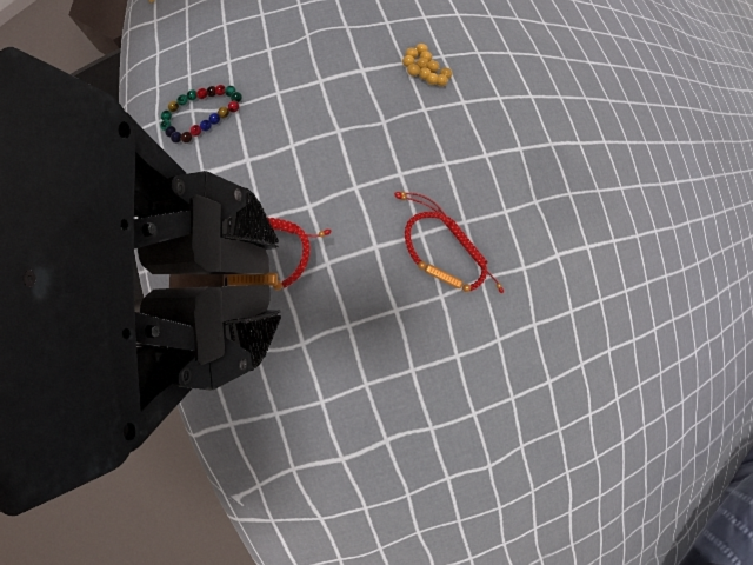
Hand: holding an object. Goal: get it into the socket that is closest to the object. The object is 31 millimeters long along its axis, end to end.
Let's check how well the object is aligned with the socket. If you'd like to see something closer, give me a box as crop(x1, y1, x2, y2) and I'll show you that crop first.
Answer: crop(190, 230, 310, 350)
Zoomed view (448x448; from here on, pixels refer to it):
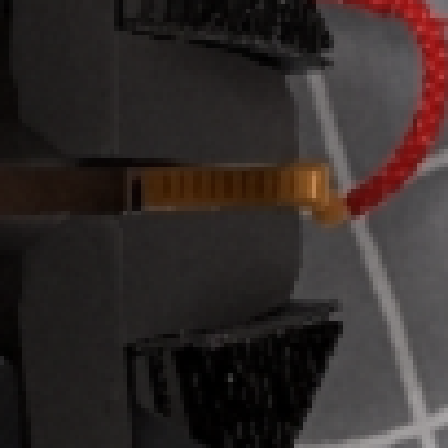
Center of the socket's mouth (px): (136, 203)
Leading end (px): (146, 186)
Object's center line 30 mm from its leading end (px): (325, 185)
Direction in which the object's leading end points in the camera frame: [-1.00, 0.00, 0.07]
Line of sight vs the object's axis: 63°
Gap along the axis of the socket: 1.5 mm
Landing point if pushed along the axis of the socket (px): (136, 186)
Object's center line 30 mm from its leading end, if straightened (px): (334, 185)
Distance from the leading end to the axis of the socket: 2.7 mm
